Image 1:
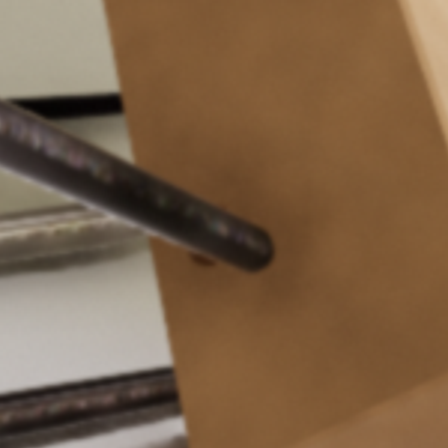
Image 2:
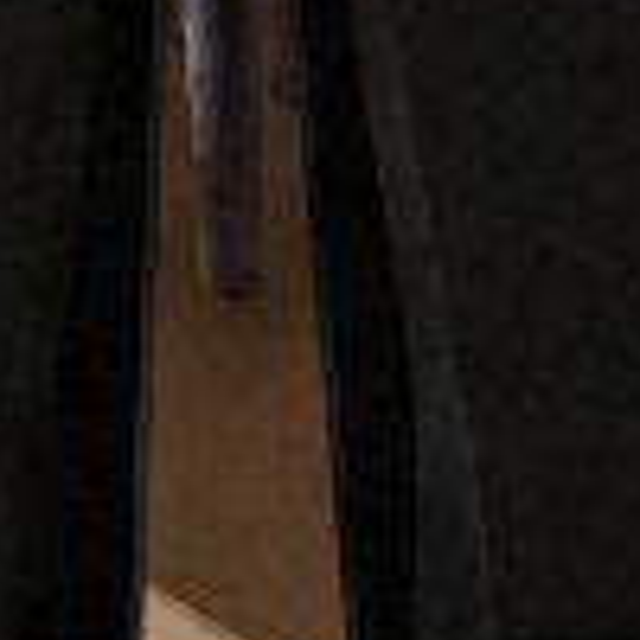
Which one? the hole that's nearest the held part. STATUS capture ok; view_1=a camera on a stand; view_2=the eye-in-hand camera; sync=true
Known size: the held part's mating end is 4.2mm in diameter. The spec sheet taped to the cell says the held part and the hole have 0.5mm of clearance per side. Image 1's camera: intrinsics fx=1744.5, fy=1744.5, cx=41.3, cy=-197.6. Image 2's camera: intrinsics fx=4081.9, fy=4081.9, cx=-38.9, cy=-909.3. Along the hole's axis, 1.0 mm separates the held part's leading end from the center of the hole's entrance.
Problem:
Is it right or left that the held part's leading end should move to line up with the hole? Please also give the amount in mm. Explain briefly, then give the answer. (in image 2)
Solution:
Leading end at (234, 281), hole at (343, 251)
Gap along the axis ≈ 1.0 mm
Pushed straight in, it lands at (234, 287)
Its miss has a component of 107.0 px left
Scale that way ≈ 17.2 px/mm
Offset = 107.0 / 17.2 = 6.2 mm
So: right, 6.2 mm
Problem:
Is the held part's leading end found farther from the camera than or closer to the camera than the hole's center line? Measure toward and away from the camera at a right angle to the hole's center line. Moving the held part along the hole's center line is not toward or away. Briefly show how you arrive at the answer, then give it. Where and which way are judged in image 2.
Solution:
Image 2: leading end at (234, 281), hole at (343, 251)
Image 1: leading end at (263, 255), hole at (210, 235)
Let g be the gap along the axis, d the offset away from image 2's camera, and s the offset to the right in image 2
s ≈ -6.2 mm
In image 2 it looks -2.3 mm out along the axis: 0.37 g + 0.93 d + 0.03 s = -2.3
In image 1 it looks -4.4 mm out along the axis: 0.66 g + 0.26 d + 0.7 s = -4.4
Solving: g = 1.0 mm, d = -2.7 mm
So: closer
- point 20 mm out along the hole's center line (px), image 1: (46, 160)
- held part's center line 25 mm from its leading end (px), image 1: (55, 158)
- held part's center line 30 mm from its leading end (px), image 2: (228, 70)
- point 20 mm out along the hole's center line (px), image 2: (354, 113)
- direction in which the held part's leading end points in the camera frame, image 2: [0.06, 0.60, 0.80]
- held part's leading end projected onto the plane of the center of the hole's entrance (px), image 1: (271, 258)
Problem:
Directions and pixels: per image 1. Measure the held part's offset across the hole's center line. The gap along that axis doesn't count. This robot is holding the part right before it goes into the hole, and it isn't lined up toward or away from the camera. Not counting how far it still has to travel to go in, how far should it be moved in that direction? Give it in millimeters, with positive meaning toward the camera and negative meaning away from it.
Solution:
-6.8 mm
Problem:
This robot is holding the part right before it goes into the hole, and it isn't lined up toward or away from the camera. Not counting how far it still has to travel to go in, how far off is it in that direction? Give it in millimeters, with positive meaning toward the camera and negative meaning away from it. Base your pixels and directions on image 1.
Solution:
+6.8 mm
